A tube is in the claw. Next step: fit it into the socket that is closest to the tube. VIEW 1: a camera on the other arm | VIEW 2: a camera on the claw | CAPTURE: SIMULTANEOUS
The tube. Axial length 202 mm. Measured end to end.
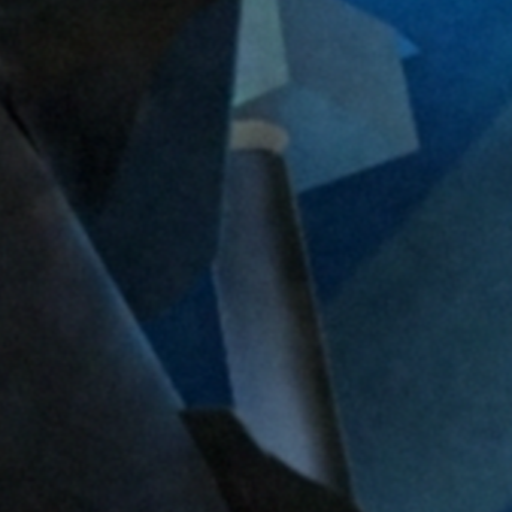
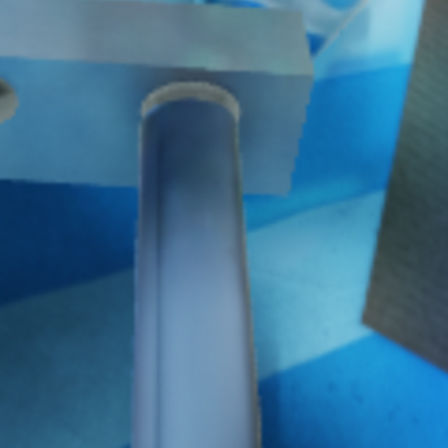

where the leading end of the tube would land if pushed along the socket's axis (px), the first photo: [238, 142]

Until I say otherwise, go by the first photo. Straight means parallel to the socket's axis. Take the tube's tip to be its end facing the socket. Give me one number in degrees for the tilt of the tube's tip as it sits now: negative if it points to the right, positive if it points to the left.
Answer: +3°
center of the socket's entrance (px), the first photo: [240, 142]

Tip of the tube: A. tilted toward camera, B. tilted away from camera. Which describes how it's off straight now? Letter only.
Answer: A

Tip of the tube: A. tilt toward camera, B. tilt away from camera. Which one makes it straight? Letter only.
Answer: B
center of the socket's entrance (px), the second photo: [190, 112]
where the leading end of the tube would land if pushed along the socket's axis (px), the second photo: [188, 111]
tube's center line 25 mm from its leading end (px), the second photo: [189, 175]
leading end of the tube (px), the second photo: [188, 125]
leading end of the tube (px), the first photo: [241, 166]
